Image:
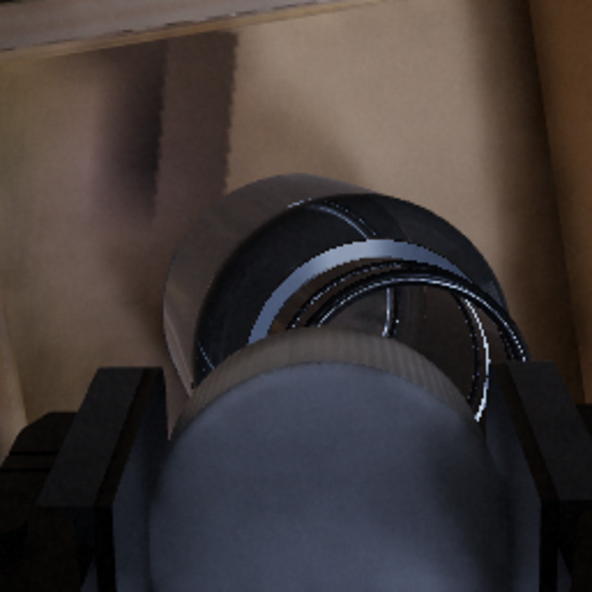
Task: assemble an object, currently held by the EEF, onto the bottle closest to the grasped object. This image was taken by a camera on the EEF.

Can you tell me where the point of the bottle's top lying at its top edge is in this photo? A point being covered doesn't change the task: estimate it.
(412, 268)
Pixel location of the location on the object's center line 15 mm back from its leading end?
(327, 531)
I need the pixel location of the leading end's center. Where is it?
(327, 486)
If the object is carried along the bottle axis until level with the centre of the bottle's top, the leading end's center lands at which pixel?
(306, 459)
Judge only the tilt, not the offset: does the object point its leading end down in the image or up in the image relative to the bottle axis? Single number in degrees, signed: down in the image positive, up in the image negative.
-1
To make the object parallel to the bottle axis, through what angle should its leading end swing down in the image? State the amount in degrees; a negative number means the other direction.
+1
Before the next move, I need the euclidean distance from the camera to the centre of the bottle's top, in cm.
17.7 cm
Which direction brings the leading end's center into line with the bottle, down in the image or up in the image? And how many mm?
Up, 6 mm
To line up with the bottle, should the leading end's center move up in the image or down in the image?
Up
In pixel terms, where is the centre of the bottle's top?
(411, 402)
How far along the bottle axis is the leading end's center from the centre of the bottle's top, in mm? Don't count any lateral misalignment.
12 mm
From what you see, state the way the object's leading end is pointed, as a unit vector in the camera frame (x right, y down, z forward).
[0.02, -0.09, 1.00]
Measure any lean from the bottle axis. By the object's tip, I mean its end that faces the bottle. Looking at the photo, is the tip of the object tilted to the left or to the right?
To the right.
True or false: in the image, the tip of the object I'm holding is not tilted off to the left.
True
